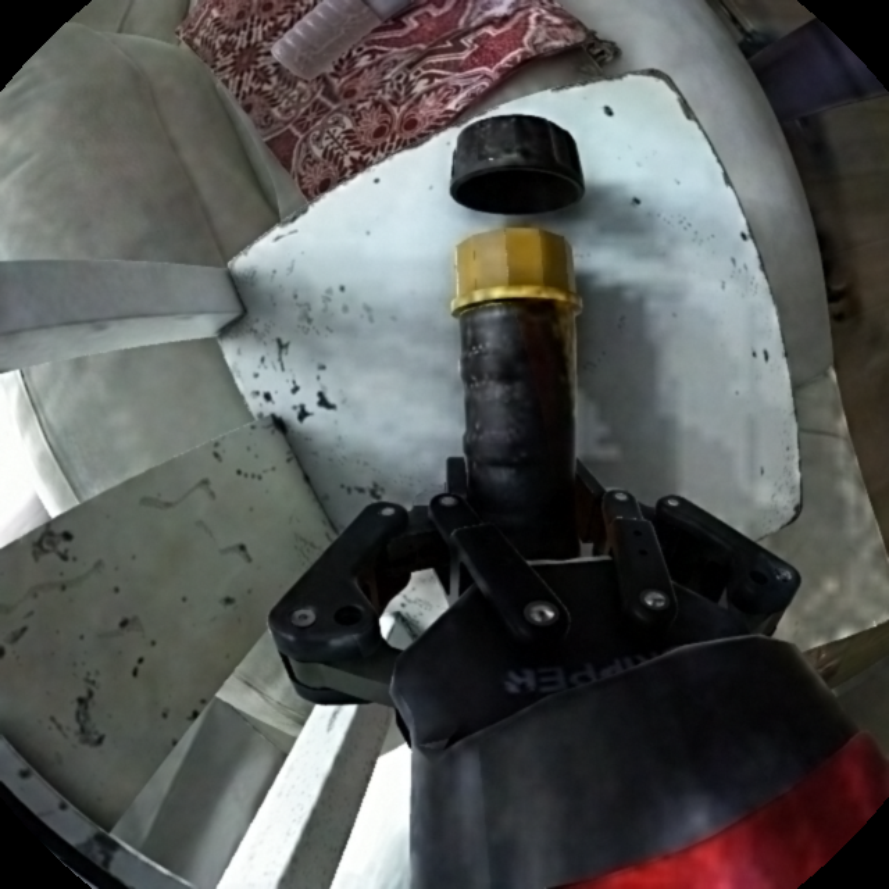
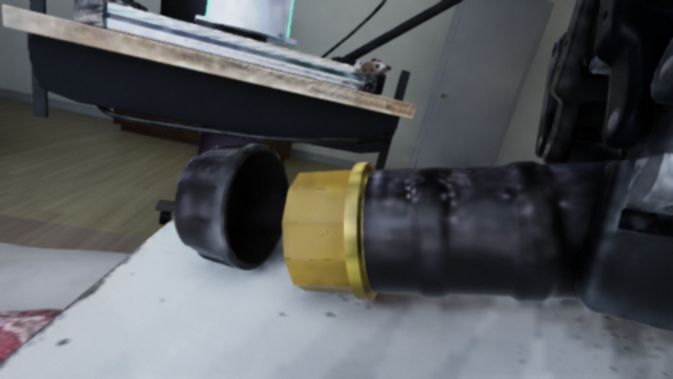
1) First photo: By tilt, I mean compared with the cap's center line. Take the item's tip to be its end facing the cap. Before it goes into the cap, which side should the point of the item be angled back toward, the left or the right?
It should be angled back toward the right.

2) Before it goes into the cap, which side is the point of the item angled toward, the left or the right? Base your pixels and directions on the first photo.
It's angled toward the left.

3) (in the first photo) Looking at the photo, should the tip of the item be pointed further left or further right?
It should be pointed further right.

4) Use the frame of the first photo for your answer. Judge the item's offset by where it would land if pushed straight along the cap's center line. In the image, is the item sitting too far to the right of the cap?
No

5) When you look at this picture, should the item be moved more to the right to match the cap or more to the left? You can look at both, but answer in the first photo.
right

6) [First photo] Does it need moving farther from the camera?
No.

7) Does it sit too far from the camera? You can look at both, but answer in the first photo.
Yes.

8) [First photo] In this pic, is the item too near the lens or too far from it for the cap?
Too far

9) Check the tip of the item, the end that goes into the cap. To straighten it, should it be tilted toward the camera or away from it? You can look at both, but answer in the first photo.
Toward the camera
